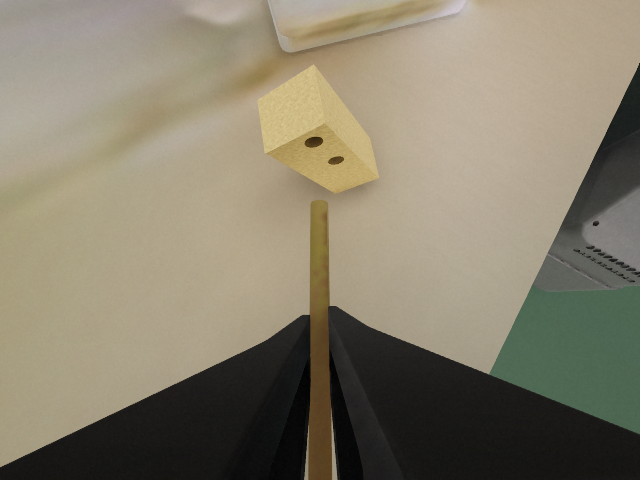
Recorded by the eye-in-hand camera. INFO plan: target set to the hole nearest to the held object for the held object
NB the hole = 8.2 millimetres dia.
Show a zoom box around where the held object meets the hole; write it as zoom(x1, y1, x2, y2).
zoom(200, 90, 430, 320)
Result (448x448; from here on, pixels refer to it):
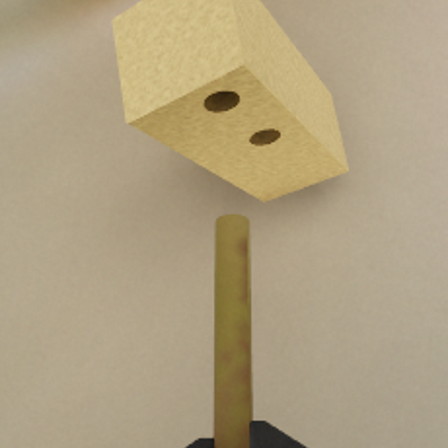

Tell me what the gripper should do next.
Swing the held object's rear end 9.0° right and 5.9° to the far side, pivoting on its leading end. Shift the held object 2 mm right and 6 mm to the far side. Then guide it straight in.

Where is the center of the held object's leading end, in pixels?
(232, 221)

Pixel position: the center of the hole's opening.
(221, 101)

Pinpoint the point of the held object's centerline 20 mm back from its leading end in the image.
(232, 318)

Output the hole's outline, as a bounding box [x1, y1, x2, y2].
[203, 90, 239, 112]

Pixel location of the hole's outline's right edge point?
(240, 98)

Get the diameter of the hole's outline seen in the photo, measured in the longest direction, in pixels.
37 px

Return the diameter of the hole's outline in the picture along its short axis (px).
21 px

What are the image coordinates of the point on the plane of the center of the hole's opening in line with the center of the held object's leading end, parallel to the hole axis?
(208, 88)

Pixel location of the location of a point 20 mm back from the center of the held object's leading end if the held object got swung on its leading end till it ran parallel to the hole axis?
(249, 319)

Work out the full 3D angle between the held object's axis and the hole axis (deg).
10.7°
